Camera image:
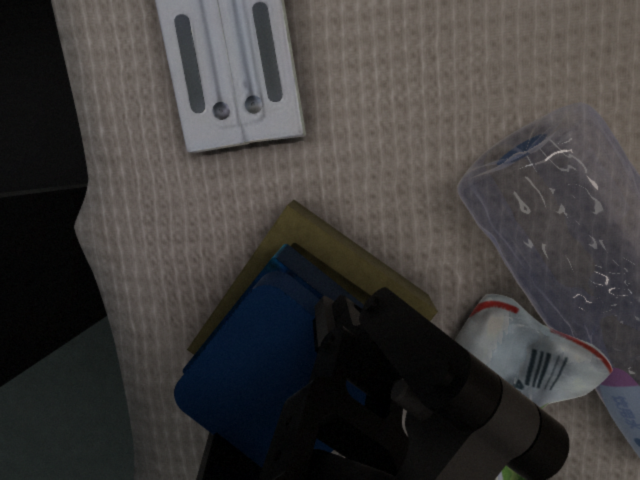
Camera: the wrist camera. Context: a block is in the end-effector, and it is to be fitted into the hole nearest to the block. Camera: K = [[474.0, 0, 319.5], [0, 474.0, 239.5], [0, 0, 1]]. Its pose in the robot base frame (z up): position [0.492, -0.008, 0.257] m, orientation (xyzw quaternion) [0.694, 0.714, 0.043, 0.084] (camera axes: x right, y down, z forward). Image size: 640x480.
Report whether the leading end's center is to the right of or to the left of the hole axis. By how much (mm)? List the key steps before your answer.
Leading end at (296, 334), hole at (310, 330)
Gap along the axis ≈ 8.7 mm
Pushed straight in, it lands at (298, 327)
Its miss has a component of 11.8 px to the left
Scale that way ≈ 1.98 px/mm
Offset = 11.8 / 1.98 = 6.0 mm
Answer: Left, 6.0 mm
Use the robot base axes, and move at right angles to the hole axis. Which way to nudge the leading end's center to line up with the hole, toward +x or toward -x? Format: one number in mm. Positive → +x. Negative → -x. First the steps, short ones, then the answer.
Move to the right ≈ 5.9 mm, along [0.22, 0.98, 0.00]
Move away from the viewer ≈ -0.2 mm, along [0.98, -0.22, 0.00]
x: 5.9 × 0.22 + -0.2 × 0.98 = 1.1 mm
Answer: 1.1
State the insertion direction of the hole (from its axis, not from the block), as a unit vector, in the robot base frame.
[0.00, 0.00, -1.00]
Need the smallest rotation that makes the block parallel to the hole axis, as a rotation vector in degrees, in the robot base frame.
[-1, 1, 0]
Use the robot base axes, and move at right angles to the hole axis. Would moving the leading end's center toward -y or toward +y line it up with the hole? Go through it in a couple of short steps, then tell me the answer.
Move to the right ≈ 5.9 mm, along [0.22, 0.98, 0.00]
Move away from the viewer ≈ -0.2 mm, along [0.98, -0.22, 0.00]
y: 5.9 × 0.98 + -0.2 × -0.22 = 5.8 mm
Answer: +y
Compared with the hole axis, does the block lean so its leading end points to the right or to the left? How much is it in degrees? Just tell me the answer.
Right, 1°
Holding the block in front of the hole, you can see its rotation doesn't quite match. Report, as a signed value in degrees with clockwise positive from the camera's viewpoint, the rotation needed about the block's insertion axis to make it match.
-3 degrees
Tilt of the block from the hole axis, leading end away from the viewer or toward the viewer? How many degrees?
Away, 1°
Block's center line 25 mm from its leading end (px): (290, 354)
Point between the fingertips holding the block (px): (287, 378)
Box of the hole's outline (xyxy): [221, 241, 401, 413]
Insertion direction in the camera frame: [0.06, -0.18, 0.98]
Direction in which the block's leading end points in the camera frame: [0.07, -0.15, 0.99]
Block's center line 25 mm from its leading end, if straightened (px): (290, 355)
